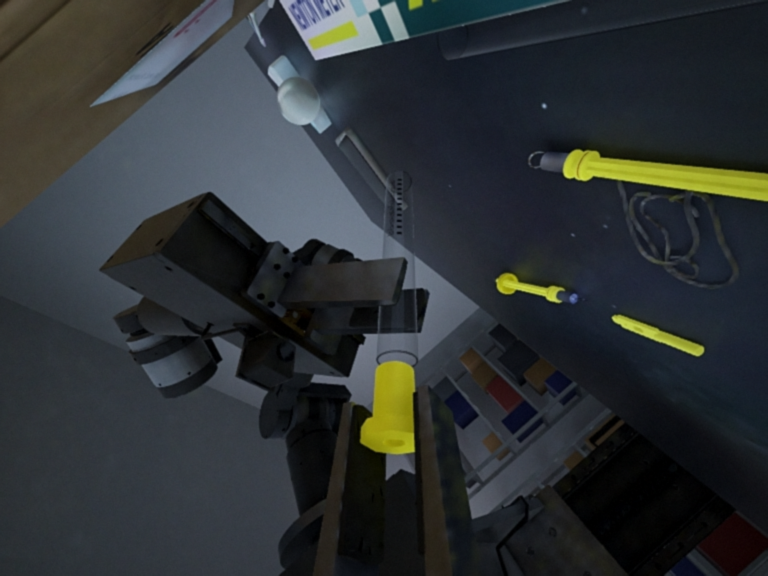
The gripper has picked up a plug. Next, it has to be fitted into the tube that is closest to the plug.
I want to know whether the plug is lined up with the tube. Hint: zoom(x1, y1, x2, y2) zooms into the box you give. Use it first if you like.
zoom(310, 330, 460, 480)
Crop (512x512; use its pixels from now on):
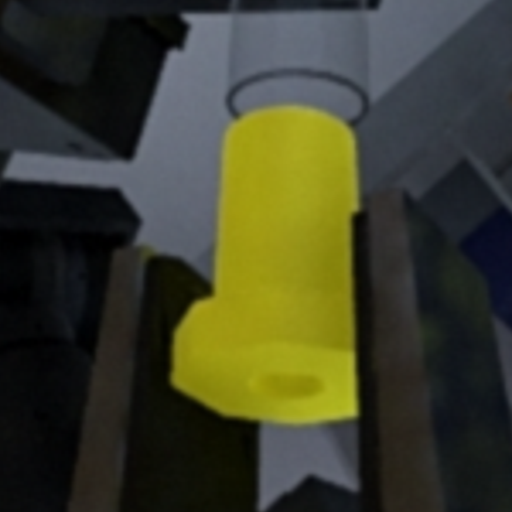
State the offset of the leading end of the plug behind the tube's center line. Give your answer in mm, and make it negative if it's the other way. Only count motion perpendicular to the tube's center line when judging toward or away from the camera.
-5.6
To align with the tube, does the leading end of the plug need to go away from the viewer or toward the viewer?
Away
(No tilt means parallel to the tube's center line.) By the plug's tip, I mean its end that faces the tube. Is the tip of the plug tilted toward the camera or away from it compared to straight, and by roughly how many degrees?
Away from the camera, 6°
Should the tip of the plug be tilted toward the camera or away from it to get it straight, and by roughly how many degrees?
Toward the camera, 6°
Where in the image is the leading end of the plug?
[289, 140]
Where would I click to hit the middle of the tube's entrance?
[297, 107]
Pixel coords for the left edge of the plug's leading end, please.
[224, 138]
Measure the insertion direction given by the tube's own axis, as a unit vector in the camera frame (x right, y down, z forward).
[0.04, -0.78, 0.63]
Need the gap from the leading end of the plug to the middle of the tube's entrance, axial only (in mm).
7.0
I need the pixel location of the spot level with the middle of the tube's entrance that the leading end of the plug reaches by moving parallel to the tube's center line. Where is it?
[290, 87]
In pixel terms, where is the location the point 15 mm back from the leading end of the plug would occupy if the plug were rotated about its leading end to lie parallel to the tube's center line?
[287, 264]
